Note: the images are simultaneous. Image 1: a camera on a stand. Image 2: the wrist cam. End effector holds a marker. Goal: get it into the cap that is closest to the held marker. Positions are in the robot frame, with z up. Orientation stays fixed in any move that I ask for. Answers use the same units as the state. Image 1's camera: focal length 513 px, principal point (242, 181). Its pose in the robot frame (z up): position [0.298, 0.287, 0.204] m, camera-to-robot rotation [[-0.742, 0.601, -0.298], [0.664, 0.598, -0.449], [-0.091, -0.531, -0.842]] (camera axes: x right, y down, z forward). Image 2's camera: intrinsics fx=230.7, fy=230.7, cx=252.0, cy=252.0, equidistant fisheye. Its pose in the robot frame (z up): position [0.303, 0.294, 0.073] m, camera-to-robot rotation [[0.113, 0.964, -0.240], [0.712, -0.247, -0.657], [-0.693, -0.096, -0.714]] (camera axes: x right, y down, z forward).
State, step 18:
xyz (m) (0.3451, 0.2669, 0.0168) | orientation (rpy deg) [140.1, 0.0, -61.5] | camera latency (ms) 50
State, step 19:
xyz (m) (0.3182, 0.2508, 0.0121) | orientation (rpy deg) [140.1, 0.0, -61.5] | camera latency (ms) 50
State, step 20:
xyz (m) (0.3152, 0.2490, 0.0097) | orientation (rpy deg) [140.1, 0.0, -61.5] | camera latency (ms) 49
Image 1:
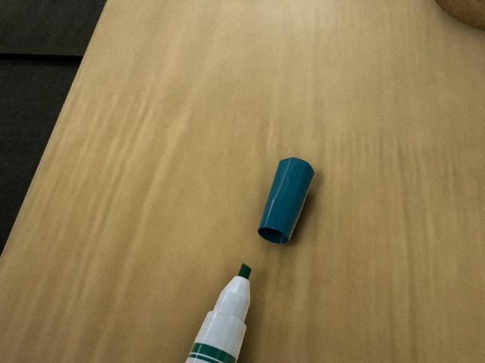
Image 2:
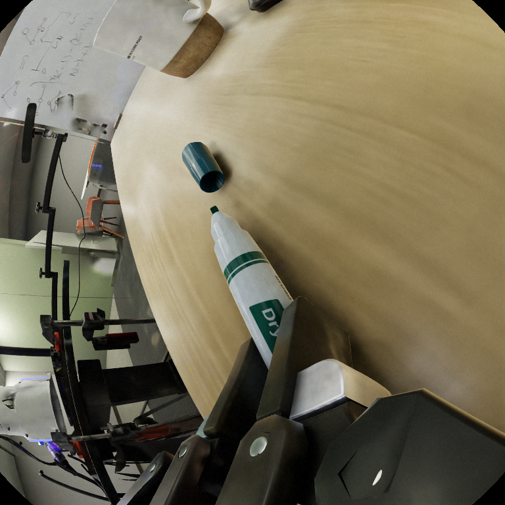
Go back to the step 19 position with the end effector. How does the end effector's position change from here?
(0.0030, 0.0018, 0.0024)

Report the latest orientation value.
[140.1, 0.0, -61.5]

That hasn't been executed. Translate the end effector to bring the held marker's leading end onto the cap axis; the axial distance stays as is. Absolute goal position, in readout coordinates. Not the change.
(0.3124, 0.2541, 0.0079)
